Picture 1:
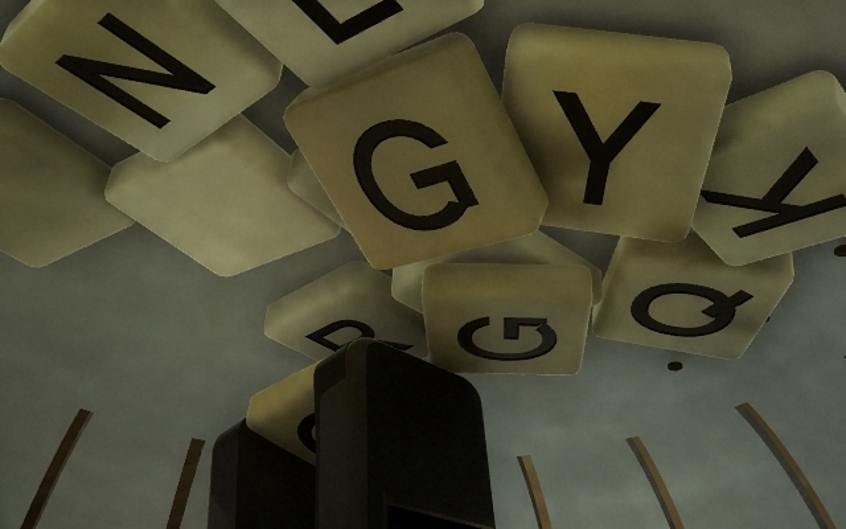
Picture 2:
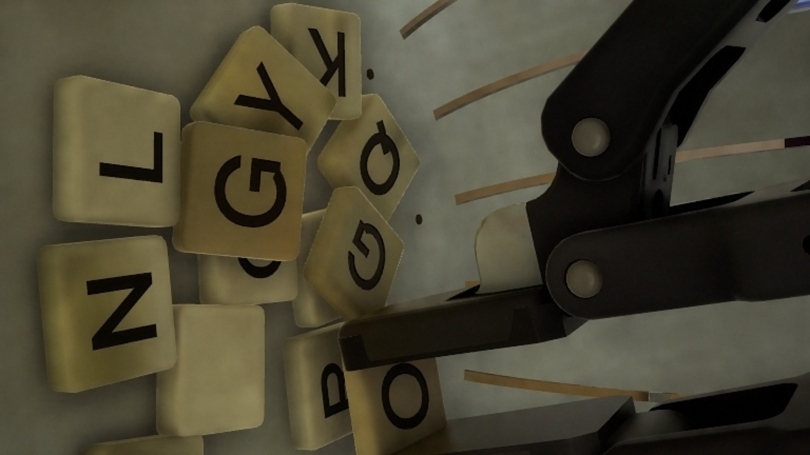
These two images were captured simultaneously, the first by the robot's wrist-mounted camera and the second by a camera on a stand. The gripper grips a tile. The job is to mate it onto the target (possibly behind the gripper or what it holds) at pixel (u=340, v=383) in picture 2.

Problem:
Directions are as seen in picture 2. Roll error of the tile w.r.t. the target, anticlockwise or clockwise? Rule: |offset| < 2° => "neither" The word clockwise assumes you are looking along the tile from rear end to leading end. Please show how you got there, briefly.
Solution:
Across its leading end, its midline runs from (377, 341) to (395, 452)
Matched to the target, that would run from (374, 342) to (398, 451)
So it's rolled about 4° clockwise
Answer: Clockwise
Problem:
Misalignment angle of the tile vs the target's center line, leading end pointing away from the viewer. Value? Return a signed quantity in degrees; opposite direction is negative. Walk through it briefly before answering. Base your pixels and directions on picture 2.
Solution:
If it were straight, the tile would be seen about 56° from end-on
It's seen about 46° from end-on
Its rear end leans 56 - 46 = 10° toward the viewer, so its leading end points away from the viewer
Answer: +10
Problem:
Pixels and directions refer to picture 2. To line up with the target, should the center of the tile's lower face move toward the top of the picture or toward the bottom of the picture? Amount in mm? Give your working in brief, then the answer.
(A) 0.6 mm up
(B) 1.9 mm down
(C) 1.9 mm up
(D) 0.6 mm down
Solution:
Leading end at (386, 396), target at (340, 383)
Gap along the axis ≈ 8.1 mm
Pushed straight on, it lands at (347, 395)
Its miss has a component of 10.9 px toward the bottom of the picture
Scale that way ≈ 5.88 px/mm
Offset = 10.9 / 5.88 = 1.9 mm
Answer: C
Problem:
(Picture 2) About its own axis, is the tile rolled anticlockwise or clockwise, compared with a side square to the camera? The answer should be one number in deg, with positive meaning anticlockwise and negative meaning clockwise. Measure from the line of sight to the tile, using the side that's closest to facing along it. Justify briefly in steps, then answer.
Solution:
Across its leading end, its midline runs from (377, 341) to (395, 452)
Square to the camera, that would run from (381, 341) to (392, 453)
So it's rolled about 5° anticlockwise
Answer: +5
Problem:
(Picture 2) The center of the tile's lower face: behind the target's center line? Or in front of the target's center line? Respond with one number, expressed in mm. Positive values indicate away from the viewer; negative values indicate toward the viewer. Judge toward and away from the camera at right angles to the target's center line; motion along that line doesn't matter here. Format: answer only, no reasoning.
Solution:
+2.2
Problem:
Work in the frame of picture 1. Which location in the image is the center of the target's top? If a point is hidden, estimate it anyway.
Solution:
(359, 341)
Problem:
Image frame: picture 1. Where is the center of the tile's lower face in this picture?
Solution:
(350, 407)
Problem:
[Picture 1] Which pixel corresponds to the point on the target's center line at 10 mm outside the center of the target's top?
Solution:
(351, 412)
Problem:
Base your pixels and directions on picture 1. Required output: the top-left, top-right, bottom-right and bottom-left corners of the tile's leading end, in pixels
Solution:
(246, 395), (355, 339), (453, 418), (345, 465)
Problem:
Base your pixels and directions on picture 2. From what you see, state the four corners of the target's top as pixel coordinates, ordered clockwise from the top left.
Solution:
(301, 339), (366, 319), (376, 423), (312, 453)
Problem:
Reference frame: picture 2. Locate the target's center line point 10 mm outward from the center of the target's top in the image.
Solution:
(389, 385)
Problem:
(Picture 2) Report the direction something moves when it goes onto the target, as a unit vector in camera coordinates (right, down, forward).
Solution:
[-0.84, 0.06, 0.54]
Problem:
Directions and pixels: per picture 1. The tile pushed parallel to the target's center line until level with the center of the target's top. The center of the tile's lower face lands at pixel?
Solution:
(356, 351)
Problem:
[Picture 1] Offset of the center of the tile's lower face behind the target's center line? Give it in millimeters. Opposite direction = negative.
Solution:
+2.9
